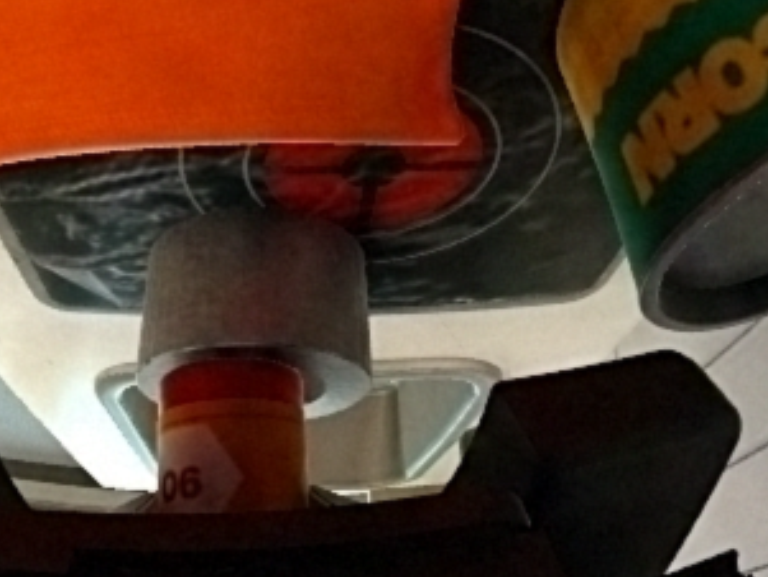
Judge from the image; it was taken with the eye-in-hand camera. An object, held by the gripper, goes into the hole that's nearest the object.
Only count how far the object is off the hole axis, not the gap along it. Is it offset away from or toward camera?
Toward

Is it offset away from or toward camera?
Toward

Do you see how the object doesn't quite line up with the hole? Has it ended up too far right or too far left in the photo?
It's ended up too far left.

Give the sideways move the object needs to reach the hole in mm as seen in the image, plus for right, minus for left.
+5.8 mm

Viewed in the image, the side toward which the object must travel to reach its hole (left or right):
Right

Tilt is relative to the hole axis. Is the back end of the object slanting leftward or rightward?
It slants rightward.
